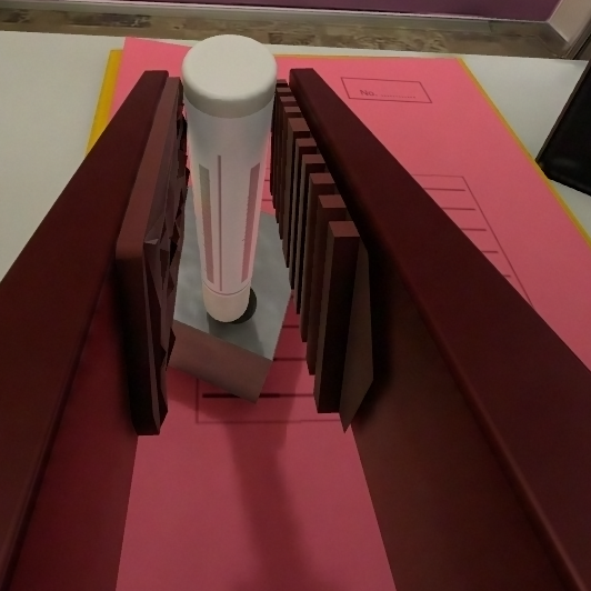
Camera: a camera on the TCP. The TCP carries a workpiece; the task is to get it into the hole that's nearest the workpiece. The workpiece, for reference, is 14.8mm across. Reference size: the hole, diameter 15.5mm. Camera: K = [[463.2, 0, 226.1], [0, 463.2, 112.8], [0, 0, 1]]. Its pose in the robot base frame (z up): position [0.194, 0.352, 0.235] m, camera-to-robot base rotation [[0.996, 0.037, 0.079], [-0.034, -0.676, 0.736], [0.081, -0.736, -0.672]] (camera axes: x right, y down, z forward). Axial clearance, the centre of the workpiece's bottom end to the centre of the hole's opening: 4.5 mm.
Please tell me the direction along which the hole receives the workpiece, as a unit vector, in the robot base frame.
[0.00, 0.00, -1.00]

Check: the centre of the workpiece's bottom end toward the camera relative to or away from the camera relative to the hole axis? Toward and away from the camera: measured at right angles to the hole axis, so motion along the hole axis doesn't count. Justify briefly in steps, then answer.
Lower end at (226, 299), hole at (234, 300)
Gap along the axis ≈ 4.5 mm
Pushed straight in, it lands at (225, 305)
Its miss has a component of 6.5 px toward the camera
Scale that way ≈ 2.91 px/mm
Offset = 6.5 / 2.91 = 2.2 mm
Answer: Toward

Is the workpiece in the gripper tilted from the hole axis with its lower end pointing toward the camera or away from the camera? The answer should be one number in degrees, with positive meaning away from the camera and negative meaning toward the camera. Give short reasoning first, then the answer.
If it were straight, the workpiece would be seen about 26° from end-on
It's seen about 18° from end-on
Its upper end leans 26 - 18 = 8° toward the camera, so its lower end points away from the camera
Answer: 8

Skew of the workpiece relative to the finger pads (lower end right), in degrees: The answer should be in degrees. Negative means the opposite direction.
0

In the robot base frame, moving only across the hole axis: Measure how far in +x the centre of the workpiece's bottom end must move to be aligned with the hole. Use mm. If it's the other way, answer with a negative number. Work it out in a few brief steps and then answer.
Move right ≈ 2.6 mm, along [0.98, -0.21, 0.00]
Move away from the camera ≈ 2.2 mm, along [0.21, 0.98, 0.00]
x: 2.6 × 0.98 + 2.2 × 0.21 = 3.0 mm
Answer: 3.0

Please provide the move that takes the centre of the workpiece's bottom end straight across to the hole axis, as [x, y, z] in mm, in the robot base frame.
[3.1, 1.6, 0.0]

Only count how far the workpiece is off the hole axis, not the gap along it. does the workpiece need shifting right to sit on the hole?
yes

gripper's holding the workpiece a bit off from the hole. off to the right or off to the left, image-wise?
to the left

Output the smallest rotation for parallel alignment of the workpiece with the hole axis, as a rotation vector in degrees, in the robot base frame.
[-8, 5, 0]

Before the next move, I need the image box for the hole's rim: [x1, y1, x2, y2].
[211, 279, 256, 323]

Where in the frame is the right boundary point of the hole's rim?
(256, 305)

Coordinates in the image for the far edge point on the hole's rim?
(237, 279)

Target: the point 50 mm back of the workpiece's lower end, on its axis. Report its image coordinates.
(227, 230)

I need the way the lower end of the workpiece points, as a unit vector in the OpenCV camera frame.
[-0.01, 0.64, 0.77]

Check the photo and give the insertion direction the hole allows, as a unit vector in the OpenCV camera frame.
[-0.08, 0.74, 0.67]

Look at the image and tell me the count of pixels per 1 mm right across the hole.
3.0

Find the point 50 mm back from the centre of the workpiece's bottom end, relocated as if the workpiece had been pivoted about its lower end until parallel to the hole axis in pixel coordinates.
(241, 207)
